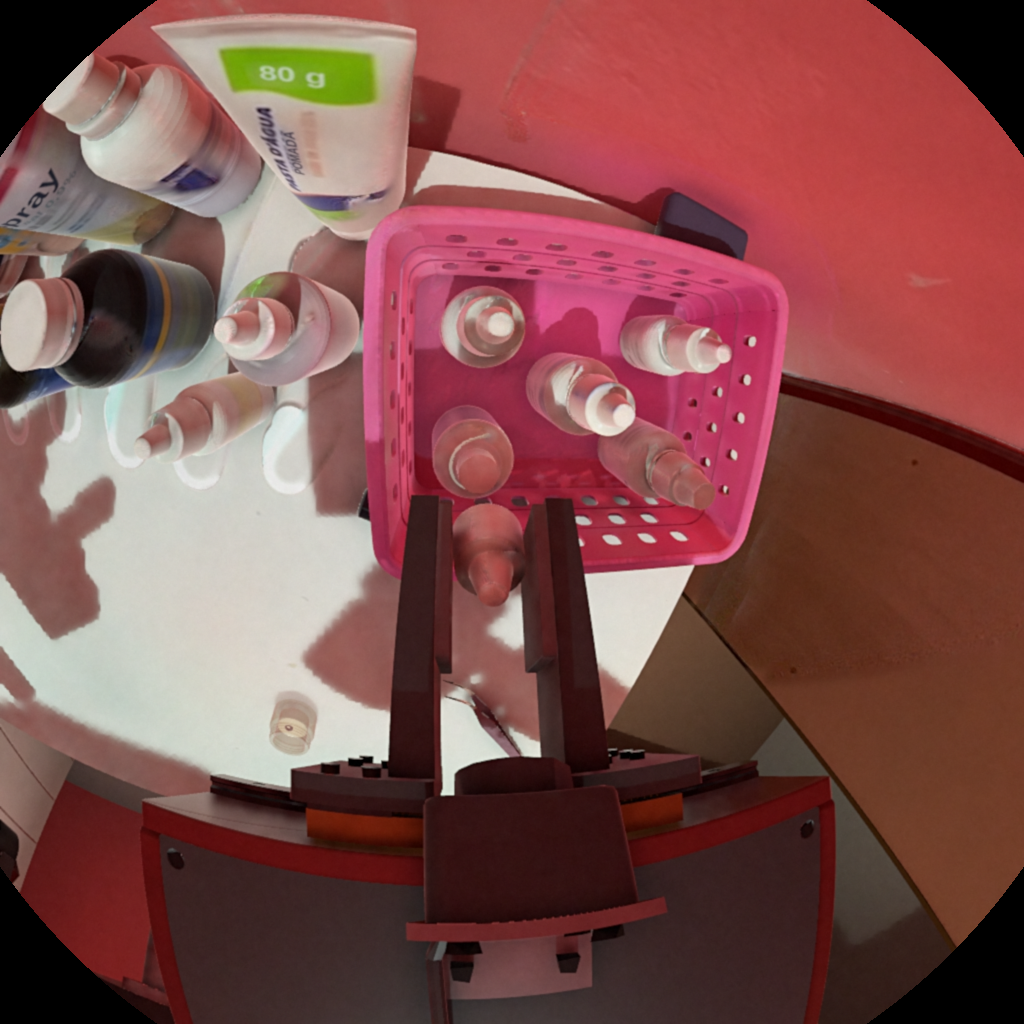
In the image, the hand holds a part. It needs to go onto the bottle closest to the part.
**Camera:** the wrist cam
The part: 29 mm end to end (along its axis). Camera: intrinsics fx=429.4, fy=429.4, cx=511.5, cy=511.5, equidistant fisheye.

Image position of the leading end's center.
[486, 535]
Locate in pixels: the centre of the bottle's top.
[478, 474]
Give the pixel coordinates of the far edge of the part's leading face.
[496, 564]
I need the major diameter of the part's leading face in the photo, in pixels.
71 px
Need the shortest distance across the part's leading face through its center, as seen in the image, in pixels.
63 px
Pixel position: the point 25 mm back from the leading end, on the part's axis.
[492, 585]
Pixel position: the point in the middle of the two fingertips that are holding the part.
[488, 526]
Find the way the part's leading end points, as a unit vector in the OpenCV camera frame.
[-0.10, -0.41, 0.91]
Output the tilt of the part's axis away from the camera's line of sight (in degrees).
27°
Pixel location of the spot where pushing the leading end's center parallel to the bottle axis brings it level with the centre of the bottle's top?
[475, 498]
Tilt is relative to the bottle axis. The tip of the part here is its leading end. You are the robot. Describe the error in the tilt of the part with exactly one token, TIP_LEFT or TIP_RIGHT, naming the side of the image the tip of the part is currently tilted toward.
TIP_RIGHT
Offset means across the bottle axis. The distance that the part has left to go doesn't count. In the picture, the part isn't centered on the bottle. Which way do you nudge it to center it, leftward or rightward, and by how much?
Rightward, 3.4 mm
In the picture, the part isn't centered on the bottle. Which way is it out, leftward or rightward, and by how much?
Leftward, 3.4 mm
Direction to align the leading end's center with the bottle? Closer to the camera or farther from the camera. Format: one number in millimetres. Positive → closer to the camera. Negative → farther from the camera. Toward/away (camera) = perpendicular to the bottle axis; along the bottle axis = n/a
7.7
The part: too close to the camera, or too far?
Too far
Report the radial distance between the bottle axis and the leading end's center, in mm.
8.4 mm
